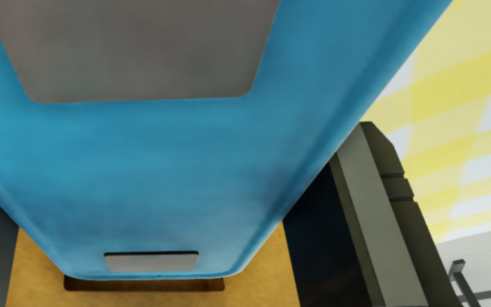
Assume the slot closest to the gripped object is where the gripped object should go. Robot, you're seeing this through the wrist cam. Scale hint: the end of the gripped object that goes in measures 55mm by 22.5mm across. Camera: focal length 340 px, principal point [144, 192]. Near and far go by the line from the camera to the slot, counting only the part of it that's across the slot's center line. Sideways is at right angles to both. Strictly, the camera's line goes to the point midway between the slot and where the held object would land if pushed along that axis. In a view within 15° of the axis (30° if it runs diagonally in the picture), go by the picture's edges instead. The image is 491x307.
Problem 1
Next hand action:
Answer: Tilt the gripped object's rear end 11° to the right and 11° away from the viewer, pivoting on its leading end. Roll it 3° anticlockwise, as seen from its rear end. Then push it straight in.
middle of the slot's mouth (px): [146, 257]
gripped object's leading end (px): [152, 247]
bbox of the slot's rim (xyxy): [63, 223, 225, 291]
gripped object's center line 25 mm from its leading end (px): [150, 217]
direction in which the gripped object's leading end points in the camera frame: [0.04, 0.48, 0.88]
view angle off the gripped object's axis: 19°
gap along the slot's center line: 8.2 mm
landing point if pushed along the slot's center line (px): [146, 256]
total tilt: 16°
